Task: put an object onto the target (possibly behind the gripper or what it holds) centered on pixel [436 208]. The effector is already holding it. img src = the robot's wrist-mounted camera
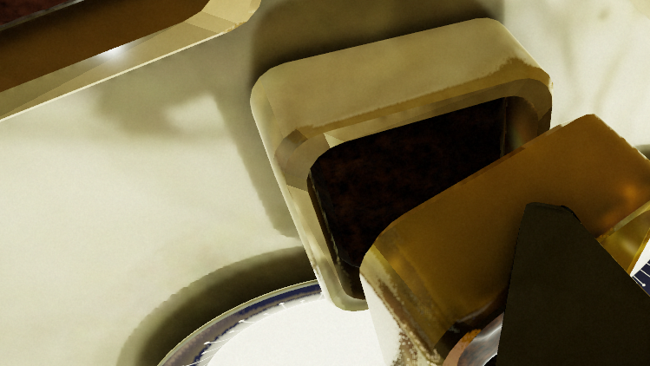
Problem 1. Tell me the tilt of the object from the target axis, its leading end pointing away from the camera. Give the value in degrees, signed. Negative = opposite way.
-11
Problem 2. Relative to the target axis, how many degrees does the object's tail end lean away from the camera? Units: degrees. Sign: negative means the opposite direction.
11
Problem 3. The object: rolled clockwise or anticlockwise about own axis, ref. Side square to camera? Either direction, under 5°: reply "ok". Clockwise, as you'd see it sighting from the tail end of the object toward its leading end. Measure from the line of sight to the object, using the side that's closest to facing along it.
Clockwise
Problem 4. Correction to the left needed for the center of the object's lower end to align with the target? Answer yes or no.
Yes
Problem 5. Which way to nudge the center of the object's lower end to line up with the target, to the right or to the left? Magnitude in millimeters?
Left, 6.6 mm
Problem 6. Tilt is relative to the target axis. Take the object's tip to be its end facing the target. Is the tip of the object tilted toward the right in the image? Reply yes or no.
no
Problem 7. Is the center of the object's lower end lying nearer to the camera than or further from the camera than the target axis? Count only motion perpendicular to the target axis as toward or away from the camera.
Further
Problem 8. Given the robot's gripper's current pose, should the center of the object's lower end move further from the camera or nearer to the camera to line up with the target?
Nearer
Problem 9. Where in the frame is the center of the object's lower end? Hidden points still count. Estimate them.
(479, 244)
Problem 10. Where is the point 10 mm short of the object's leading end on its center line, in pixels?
(497, 264)
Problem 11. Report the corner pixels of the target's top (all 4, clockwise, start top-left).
(266, 145), (559, 65), (538, 246), (338, 322)
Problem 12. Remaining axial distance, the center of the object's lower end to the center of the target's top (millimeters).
16.2 mm
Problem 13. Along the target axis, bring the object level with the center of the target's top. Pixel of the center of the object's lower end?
(460, 214)
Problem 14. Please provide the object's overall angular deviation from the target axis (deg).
15°
